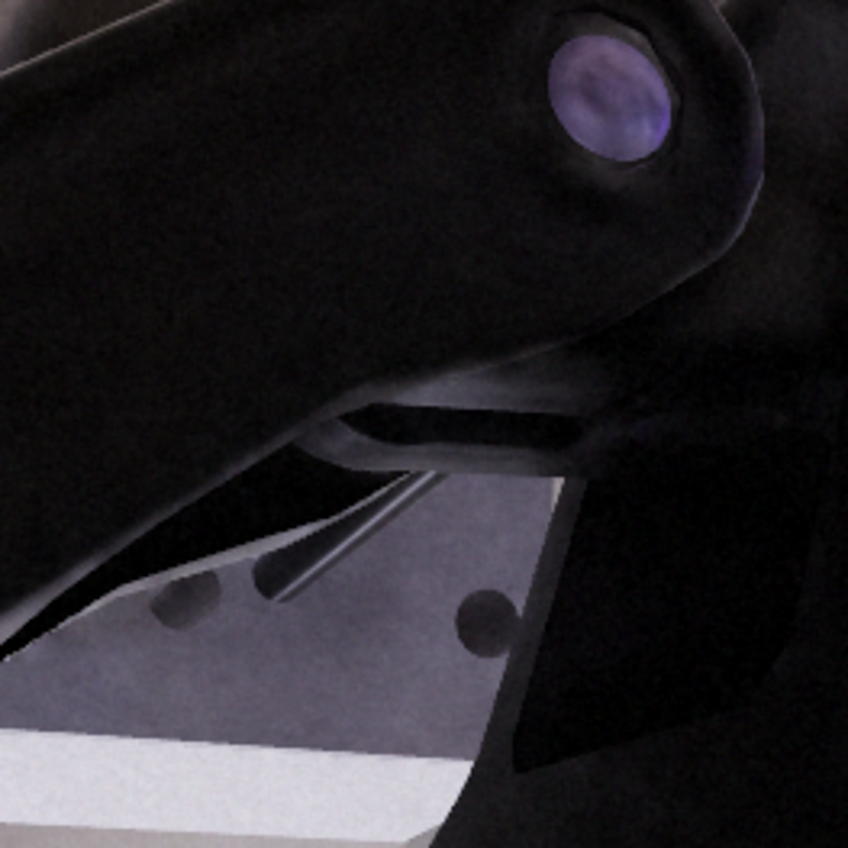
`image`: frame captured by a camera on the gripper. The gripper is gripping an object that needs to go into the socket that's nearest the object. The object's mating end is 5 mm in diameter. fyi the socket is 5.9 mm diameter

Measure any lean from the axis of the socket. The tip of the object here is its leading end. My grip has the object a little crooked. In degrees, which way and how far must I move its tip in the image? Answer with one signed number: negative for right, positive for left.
-4°
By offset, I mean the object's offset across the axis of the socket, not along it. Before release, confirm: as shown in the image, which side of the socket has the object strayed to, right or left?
Right
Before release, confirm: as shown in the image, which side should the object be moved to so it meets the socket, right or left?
Left
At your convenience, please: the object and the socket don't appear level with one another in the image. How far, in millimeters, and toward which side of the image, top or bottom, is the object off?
Toward the top, 0.9 mm
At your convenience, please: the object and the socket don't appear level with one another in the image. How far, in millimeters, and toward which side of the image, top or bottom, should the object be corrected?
Toward the bottom, 0.9 mm
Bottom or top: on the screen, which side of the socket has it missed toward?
top
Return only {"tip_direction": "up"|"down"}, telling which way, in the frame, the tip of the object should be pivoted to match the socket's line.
{"tip_direction": "up"}
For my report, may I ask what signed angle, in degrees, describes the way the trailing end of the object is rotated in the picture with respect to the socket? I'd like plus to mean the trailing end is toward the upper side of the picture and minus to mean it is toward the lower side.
+4°
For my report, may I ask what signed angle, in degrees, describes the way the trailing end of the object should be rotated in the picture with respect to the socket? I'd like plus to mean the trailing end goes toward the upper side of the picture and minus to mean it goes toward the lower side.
-4°
